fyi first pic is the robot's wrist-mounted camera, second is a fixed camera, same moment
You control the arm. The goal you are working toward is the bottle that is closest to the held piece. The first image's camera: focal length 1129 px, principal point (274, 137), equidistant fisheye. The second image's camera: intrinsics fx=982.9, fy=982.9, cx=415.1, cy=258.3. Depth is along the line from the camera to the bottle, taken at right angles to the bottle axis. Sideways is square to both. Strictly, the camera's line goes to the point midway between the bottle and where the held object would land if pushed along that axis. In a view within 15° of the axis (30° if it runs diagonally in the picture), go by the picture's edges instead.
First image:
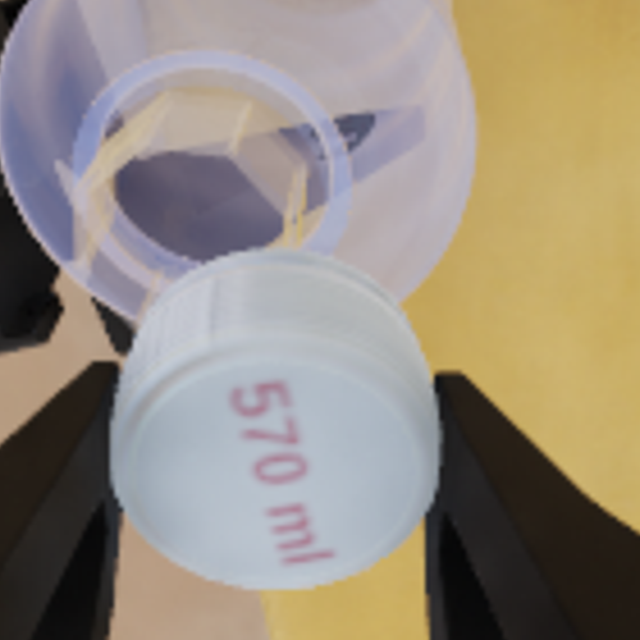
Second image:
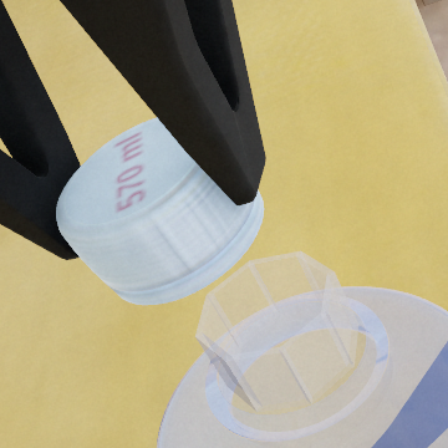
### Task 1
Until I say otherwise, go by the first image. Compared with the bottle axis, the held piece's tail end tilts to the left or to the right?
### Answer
Right
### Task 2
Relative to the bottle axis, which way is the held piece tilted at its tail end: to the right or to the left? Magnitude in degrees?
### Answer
Right, 6°
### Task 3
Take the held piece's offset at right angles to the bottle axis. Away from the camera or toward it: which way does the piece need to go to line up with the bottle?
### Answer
toward
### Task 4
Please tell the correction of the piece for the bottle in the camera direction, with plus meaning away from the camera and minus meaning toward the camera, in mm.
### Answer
-6.7 mm
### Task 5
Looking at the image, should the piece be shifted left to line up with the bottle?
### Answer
Yes
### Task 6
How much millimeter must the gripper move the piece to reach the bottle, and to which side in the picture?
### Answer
14.2 mm to the left
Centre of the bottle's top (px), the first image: (182, 244)
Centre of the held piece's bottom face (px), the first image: (276, 373)
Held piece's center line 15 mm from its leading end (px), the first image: (275, 457)
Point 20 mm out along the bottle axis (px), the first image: (146, 334)
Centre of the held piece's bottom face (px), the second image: (188, 241)
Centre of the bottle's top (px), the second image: (264, 303)
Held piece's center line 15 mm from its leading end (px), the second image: (144, 183)
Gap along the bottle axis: 10.2 mm
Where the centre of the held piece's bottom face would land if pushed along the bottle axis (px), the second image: (210, 279)
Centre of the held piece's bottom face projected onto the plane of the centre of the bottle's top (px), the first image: (285, 326)
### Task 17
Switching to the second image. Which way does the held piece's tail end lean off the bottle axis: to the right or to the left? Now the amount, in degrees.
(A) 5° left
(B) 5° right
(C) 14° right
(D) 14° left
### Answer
A
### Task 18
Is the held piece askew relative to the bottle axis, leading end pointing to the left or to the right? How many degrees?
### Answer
Right, 5°
